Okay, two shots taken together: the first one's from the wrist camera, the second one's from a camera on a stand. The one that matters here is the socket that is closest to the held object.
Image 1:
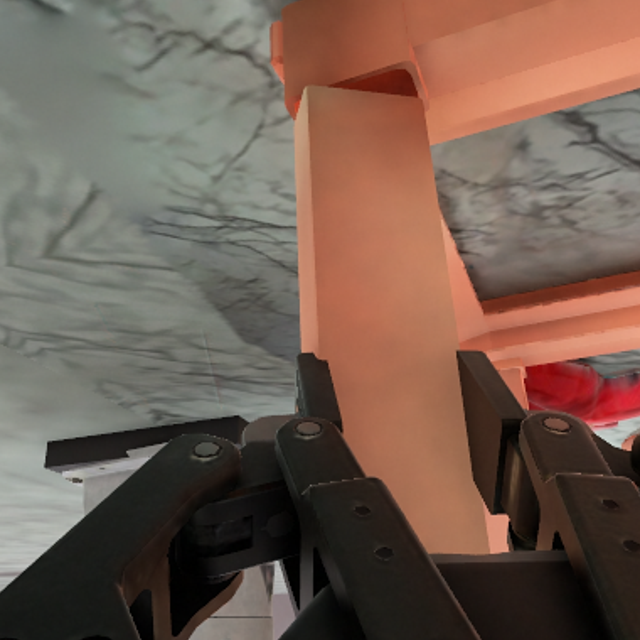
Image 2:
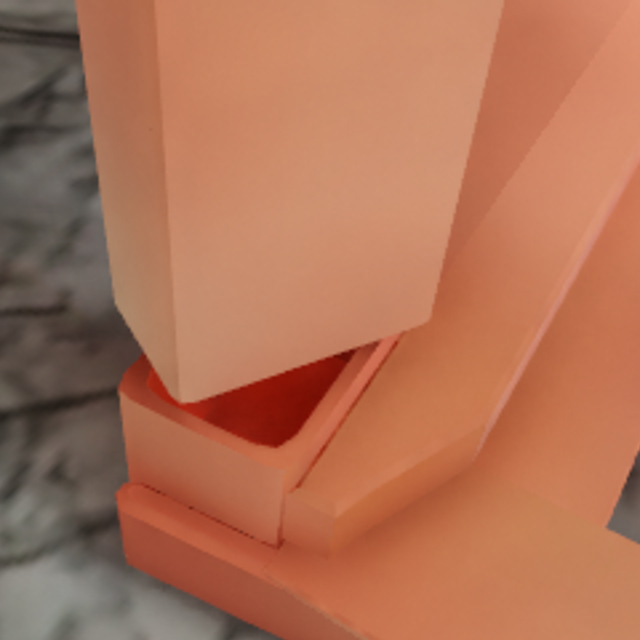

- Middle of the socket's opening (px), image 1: x=357, y=105
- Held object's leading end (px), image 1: x=357, y=114
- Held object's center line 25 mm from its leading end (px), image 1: x=363, y=181
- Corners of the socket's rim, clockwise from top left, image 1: x=289, y=102, x=407, y=64, x=424, y=109, x=313, y=141
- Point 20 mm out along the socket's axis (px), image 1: x=362, y=158
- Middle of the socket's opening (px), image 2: x=282, y=328
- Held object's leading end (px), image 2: x=278, y=306
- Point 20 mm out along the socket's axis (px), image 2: x=291, y=217
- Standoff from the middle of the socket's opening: 4 mm
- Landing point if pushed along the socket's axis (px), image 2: x=277, y=326
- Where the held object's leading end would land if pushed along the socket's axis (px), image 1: x=356, y=104

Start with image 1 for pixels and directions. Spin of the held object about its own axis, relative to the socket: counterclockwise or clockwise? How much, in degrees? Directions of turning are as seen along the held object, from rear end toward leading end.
33° clockwise

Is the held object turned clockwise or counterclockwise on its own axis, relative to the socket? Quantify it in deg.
33° clockwise

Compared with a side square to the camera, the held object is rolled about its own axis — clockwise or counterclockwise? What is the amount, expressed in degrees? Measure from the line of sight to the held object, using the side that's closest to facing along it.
19° clockwise

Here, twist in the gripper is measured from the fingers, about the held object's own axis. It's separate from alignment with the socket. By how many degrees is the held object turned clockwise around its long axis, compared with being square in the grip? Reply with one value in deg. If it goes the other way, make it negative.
8

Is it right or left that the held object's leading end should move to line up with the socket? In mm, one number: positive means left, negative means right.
0

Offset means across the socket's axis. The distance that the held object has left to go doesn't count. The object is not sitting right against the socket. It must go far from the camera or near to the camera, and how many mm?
Far from the camera, by 1 mm.

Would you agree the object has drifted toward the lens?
Yes

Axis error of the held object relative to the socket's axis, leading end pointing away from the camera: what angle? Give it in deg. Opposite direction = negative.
1
